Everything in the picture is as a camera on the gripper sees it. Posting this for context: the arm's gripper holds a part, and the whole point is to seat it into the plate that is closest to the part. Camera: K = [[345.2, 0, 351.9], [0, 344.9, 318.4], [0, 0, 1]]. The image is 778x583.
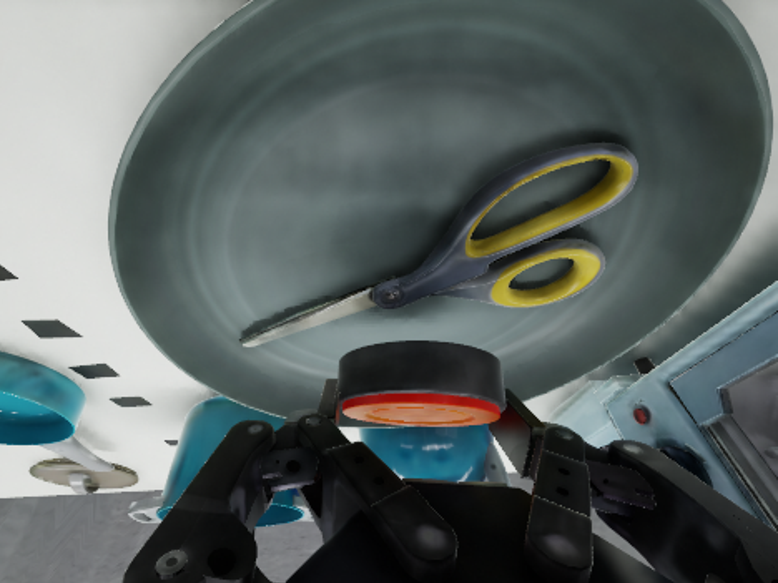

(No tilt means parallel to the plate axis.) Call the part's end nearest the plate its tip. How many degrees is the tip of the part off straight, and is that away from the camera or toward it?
14°, toward the camera

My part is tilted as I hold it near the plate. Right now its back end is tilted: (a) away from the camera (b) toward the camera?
a

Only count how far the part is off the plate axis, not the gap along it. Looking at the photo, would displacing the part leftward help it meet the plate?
No

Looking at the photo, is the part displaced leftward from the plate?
Yes

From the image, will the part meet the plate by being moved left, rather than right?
No

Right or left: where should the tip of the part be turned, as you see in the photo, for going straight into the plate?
left

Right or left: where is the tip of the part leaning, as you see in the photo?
right

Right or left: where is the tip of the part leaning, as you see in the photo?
right

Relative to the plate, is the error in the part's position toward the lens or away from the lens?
Away from the lens
